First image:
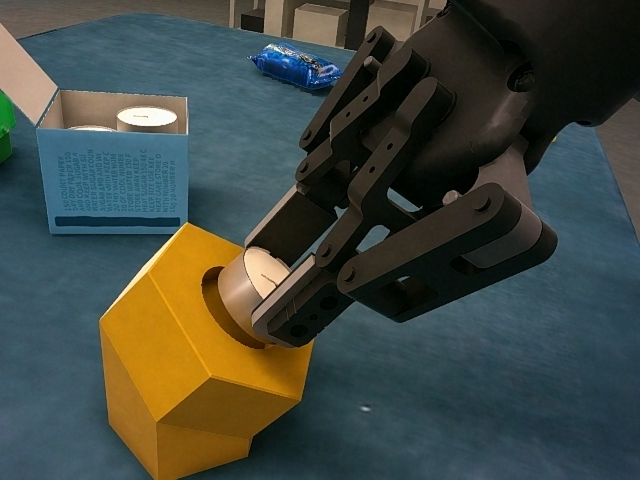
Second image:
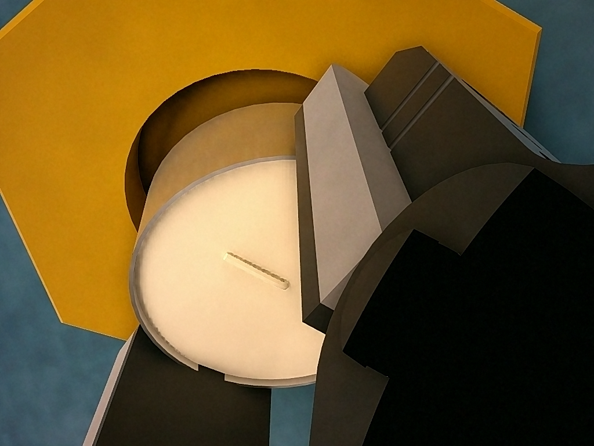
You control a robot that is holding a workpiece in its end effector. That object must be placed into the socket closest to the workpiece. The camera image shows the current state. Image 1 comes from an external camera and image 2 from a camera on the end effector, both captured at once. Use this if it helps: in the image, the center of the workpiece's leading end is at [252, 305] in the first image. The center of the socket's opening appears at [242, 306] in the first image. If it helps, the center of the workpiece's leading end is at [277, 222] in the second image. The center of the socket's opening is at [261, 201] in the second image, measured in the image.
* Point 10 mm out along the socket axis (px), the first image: [258, 292]
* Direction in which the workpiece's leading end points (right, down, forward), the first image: [-0.73, 0.60, 0.33]
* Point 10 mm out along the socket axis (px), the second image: [259, 241]
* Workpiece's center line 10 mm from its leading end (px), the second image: [282, 265]
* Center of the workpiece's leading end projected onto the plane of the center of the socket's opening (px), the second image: [277, 211]
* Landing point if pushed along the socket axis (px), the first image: [247, 309]
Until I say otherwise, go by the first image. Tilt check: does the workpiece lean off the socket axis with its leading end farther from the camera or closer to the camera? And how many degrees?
4 deg closer
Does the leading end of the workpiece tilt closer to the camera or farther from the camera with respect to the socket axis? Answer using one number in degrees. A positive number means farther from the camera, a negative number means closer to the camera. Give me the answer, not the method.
-4
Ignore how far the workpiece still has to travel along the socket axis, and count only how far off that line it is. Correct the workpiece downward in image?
No
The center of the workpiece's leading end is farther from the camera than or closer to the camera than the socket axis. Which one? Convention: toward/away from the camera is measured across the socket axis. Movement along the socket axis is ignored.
Farther
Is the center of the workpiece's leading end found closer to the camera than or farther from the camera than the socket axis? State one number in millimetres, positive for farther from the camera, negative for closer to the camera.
1.6
